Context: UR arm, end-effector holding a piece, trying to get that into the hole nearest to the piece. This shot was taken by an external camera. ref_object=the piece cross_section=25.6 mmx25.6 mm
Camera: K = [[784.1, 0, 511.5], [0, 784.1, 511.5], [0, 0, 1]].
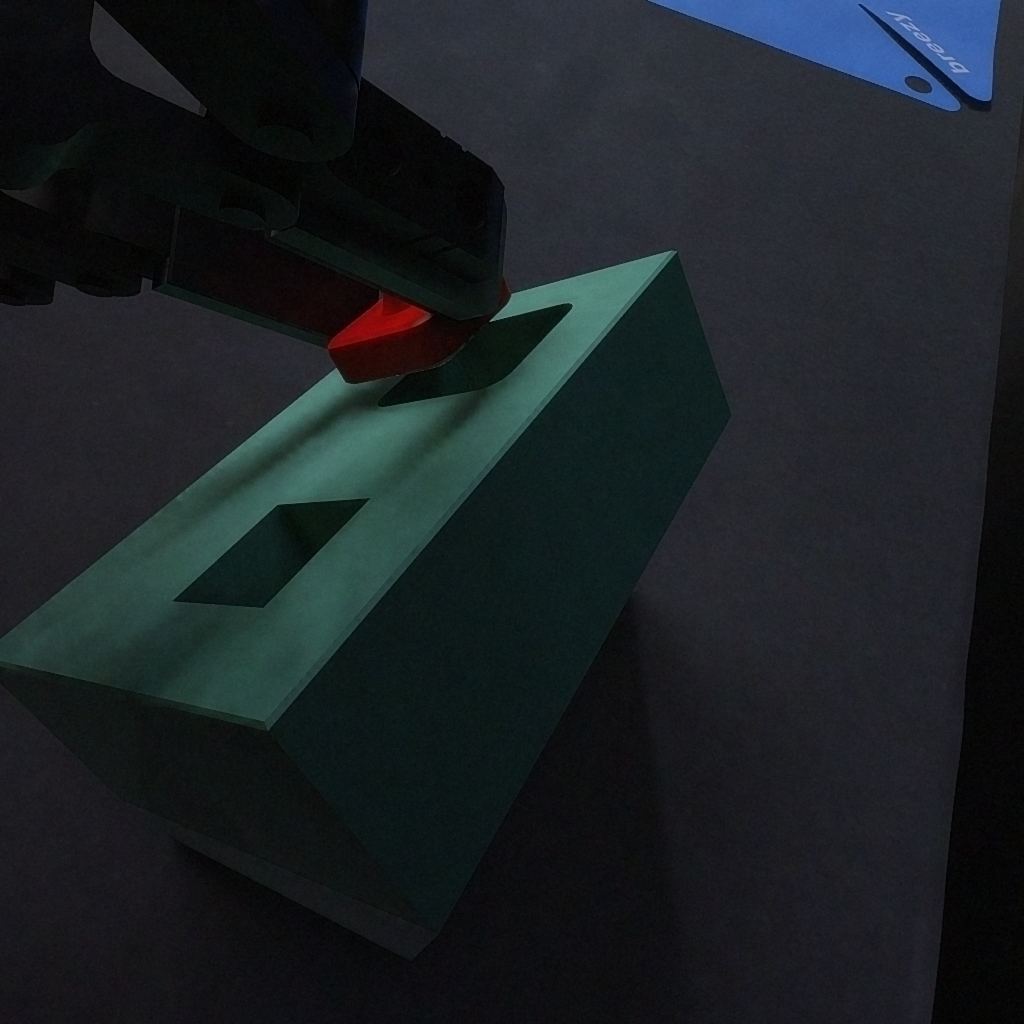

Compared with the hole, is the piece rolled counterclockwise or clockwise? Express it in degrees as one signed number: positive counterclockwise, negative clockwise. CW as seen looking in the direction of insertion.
0
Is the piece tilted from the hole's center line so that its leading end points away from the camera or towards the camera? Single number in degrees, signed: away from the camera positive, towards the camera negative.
+1
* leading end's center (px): (430, 341)
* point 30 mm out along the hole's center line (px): (391, 185)
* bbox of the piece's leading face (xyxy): [339, 293, 521, 390]
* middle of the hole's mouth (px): (474, 354)
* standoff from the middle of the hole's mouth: 4.6 mm
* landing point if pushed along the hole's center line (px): (442, 364)
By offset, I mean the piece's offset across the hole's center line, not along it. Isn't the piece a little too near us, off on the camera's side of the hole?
No
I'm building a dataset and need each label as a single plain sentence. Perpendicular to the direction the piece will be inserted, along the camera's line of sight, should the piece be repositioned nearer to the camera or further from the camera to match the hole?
It should be repositioned nearer to the camera.
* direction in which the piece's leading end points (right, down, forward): [0.41, 0.78, 0.47]
